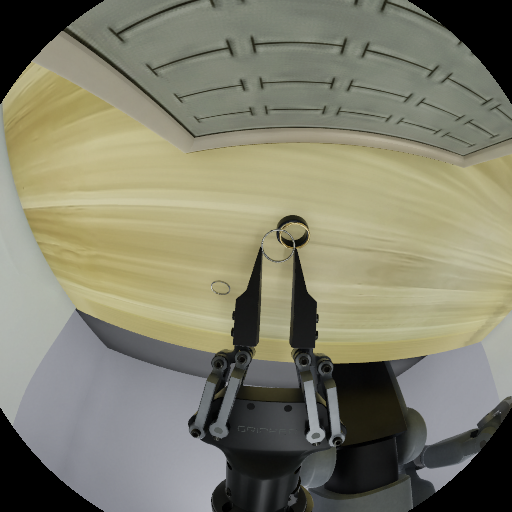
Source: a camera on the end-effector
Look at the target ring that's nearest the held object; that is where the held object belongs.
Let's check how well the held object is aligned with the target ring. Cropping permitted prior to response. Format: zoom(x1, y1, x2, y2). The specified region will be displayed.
zoom(240, 180, 340, 280)
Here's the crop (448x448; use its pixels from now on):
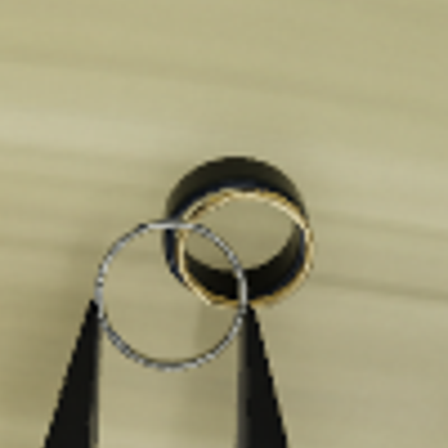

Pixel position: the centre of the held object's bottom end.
(170, 293)

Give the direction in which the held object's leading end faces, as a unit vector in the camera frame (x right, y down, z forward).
[0.11, -0.22, 0.97]

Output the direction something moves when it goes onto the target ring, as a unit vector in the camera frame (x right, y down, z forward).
[0.09, -0.62, 0.78]

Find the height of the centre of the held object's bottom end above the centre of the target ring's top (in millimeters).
14 mm

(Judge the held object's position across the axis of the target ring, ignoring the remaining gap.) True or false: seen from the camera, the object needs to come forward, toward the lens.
False

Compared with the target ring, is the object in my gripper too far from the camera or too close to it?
It's too close to the camera.

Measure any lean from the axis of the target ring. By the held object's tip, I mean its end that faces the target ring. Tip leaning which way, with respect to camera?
Away from the camera.

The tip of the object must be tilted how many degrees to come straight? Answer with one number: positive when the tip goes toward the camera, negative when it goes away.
+25°

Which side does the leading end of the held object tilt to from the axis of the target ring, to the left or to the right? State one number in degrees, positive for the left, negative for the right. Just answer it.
2
